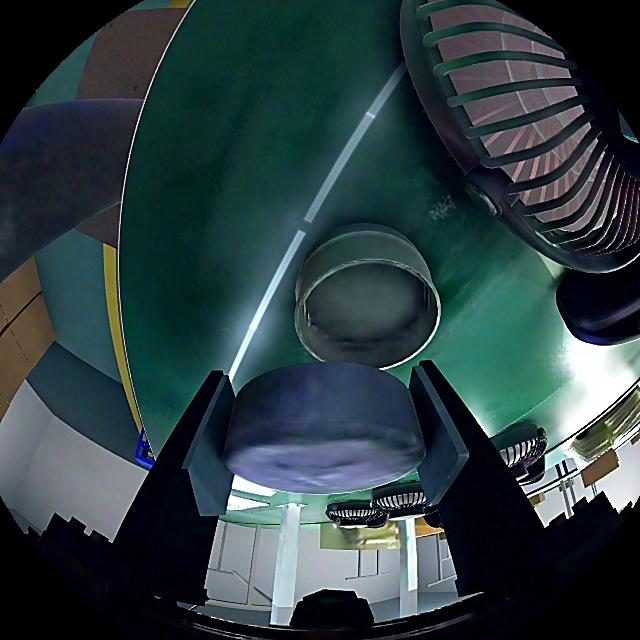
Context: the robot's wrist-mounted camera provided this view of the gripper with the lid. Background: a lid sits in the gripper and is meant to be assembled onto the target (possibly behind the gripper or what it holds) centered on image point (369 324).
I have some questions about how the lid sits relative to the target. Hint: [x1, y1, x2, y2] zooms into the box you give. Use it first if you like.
[110, 150, 490, 530]
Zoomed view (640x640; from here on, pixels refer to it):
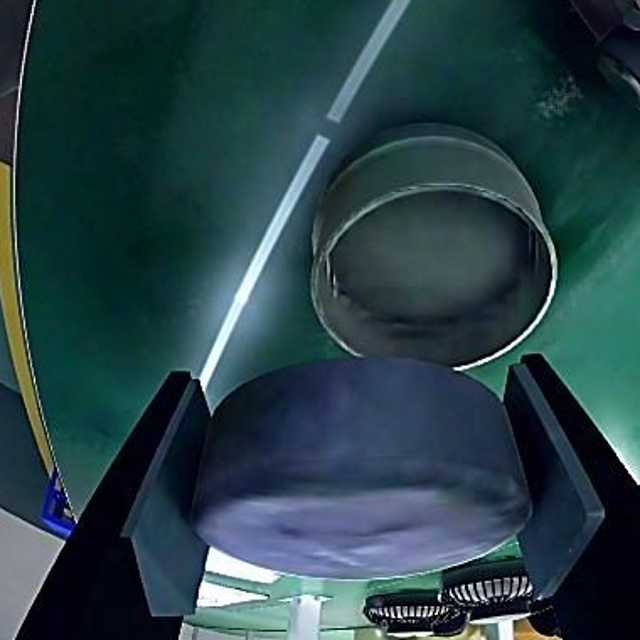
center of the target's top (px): (436, 294)
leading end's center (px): (359, 455)
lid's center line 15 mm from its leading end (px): (361, 522)
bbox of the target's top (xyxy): [310, 178, 557, 373]
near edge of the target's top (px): (438, 177)
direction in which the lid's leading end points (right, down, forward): [-0.02, -0.62, 0.78]
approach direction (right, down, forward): [0.05, -0.64, 0.77]
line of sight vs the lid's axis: 61 degrees
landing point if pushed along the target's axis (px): (365, 341)

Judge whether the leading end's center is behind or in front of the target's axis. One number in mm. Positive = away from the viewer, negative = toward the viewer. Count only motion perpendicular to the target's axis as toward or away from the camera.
15

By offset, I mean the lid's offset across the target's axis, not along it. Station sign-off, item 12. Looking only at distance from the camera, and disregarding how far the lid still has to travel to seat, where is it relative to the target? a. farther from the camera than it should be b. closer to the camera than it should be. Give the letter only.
a

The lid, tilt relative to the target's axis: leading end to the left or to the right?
left

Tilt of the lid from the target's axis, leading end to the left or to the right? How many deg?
left, 4 degrees
